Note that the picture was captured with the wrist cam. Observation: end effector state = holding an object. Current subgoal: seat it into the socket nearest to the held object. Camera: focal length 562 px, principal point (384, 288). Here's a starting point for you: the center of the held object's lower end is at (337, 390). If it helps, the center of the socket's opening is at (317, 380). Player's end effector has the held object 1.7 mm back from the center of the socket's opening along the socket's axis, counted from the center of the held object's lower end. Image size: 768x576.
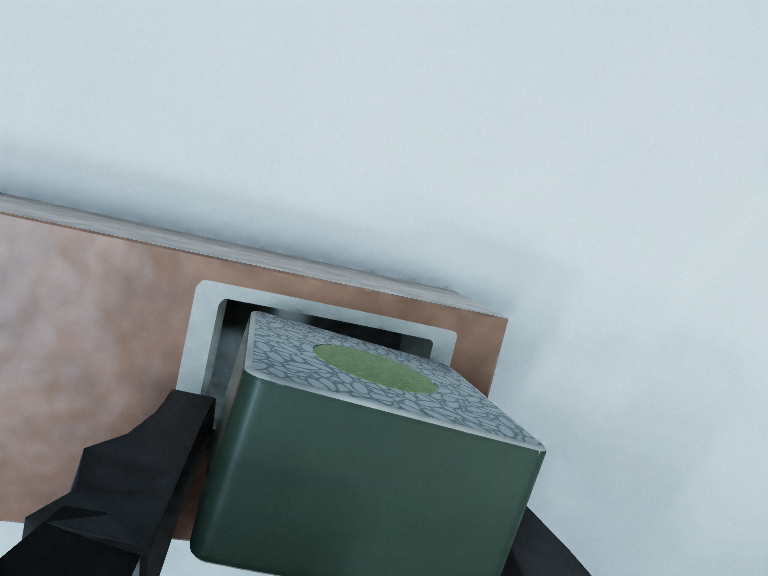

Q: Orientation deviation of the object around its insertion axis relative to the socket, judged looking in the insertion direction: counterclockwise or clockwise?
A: clockwise
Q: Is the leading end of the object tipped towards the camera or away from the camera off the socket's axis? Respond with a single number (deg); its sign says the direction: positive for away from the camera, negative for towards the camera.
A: -1
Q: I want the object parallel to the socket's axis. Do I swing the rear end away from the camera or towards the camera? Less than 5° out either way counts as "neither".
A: neither
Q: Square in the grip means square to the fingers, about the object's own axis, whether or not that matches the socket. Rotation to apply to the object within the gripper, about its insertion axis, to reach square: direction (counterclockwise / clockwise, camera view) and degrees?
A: counterclockwise, 2°
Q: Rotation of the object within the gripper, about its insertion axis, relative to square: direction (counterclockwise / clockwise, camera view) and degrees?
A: clockwise, 2°
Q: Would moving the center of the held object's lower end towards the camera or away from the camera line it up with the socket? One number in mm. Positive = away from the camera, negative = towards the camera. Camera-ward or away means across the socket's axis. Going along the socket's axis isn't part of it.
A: -2
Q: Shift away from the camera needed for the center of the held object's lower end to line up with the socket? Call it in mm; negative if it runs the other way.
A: -2
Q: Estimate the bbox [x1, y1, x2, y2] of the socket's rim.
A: [194, 297, 434, 456]
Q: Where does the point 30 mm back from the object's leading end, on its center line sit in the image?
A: (362, 471)
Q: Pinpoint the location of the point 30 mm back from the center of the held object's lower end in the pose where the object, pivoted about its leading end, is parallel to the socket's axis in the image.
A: (360, 469)
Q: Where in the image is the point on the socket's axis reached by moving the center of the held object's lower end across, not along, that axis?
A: (318, 383)
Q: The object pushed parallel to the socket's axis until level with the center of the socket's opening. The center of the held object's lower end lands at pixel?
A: (336, 387)
